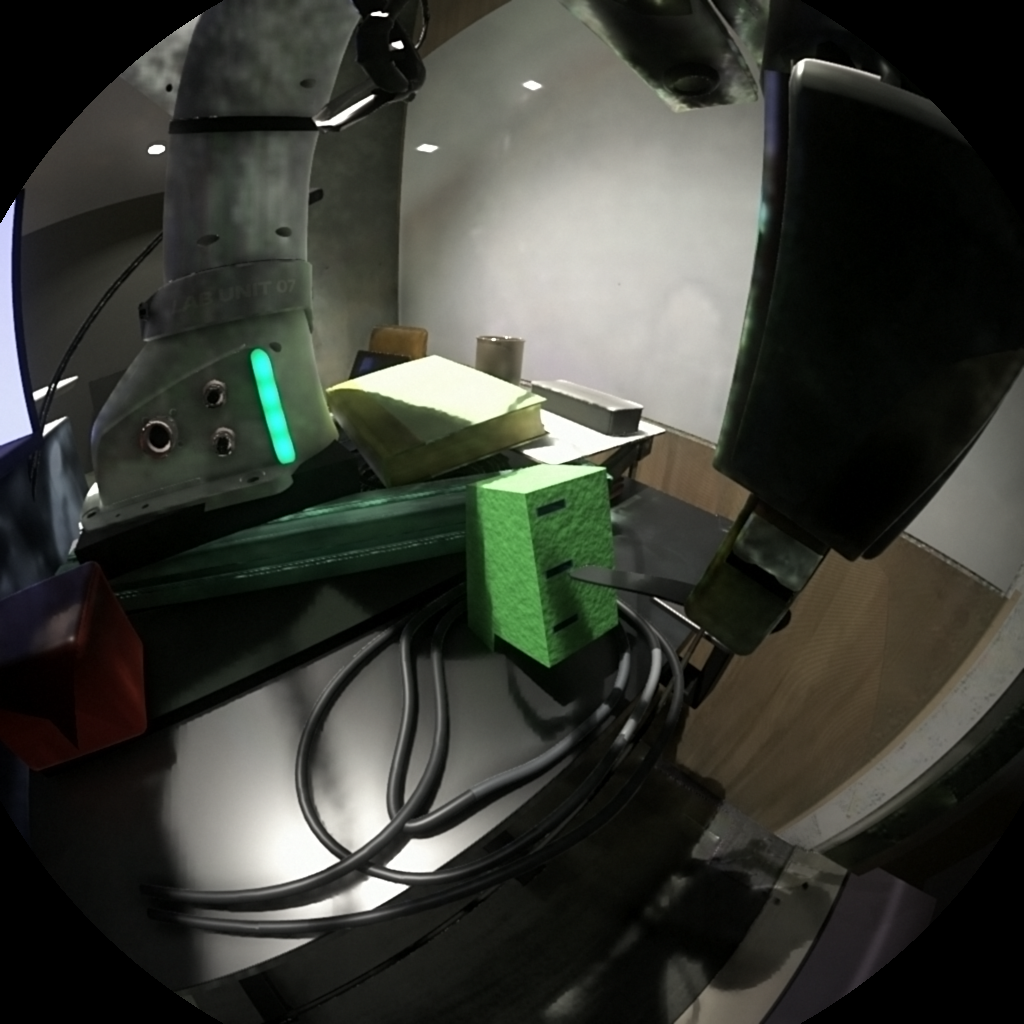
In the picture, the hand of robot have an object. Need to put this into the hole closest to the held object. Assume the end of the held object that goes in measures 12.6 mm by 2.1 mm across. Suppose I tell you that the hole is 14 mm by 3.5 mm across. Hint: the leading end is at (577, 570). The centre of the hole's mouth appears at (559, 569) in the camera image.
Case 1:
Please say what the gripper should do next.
Tilt the object's tail end 2.3° away from the camera, pivoting on its leading end. Turn it 2.1° counterclockwise, as seen from its tail end. Shift the object 2 mm down in the image and 4 mm away from the camera. Then guide it straight in.

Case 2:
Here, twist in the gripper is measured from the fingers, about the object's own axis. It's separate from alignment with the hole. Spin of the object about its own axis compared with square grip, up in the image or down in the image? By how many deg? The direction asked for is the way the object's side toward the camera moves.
1.1° up
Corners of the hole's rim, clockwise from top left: (546, 571), (571, 559), (571, 567), (547, 578)
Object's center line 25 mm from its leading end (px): (627, 583)
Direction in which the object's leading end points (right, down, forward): [-0.56, -0.08, 0.83]
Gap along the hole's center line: 14 mm
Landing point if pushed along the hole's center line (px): (554, 562)
